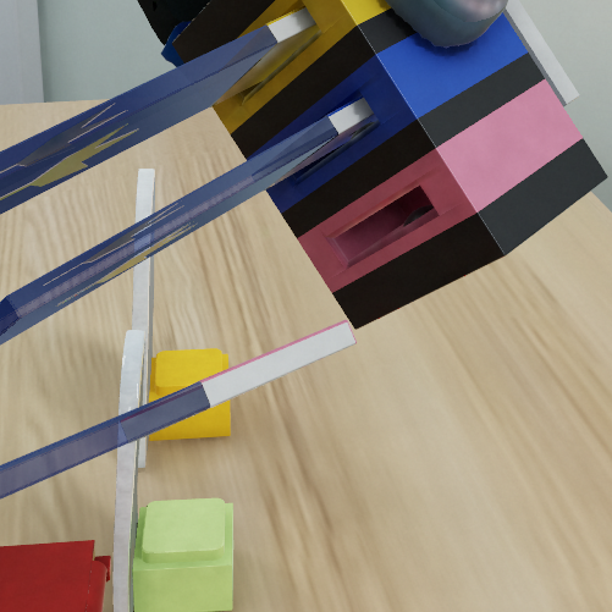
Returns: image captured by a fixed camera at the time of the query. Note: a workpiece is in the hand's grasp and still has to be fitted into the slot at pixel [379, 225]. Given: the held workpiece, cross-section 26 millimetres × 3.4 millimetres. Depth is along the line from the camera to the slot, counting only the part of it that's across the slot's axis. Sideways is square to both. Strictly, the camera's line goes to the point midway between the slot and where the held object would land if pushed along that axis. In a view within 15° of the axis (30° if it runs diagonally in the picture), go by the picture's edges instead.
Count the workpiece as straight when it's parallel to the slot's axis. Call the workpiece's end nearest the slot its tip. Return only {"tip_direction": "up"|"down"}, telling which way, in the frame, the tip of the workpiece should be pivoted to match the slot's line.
{"tip_direction": "up"}

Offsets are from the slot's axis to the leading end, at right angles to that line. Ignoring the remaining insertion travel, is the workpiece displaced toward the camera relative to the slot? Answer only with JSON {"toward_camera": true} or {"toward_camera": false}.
{"toward_camera": true}

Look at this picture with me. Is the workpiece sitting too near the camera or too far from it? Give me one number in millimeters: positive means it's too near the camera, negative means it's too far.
+10.7 mm

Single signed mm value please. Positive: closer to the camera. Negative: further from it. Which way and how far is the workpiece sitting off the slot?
10.7

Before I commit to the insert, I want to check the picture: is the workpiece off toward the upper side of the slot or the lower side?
It's off toward the lower side in the picture.

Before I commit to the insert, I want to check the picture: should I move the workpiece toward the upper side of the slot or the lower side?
Move it toward the upper side in the picture.

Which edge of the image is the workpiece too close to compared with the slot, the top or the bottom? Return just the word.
bottom
